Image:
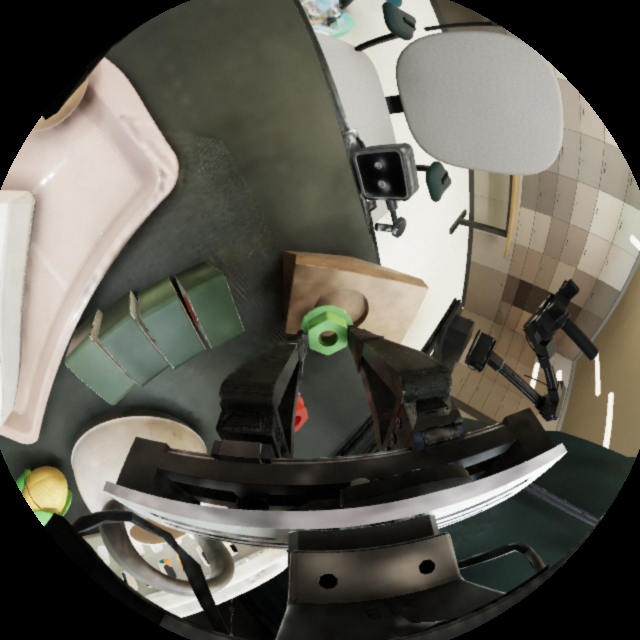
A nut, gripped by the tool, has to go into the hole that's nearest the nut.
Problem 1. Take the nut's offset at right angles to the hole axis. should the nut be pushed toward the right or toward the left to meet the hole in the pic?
toward the right

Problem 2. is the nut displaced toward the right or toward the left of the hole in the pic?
toward the left

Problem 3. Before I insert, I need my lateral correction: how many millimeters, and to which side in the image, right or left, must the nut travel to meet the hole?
11.7 mm, right

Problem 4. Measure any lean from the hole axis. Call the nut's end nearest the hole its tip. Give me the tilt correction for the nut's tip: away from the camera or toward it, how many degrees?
Toward the camera, 6.5°

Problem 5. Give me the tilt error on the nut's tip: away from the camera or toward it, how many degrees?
Away from the camera, 6.5°

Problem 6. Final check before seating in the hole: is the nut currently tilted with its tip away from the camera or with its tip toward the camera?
It is tilted with its tip 6.5° away from the camera.
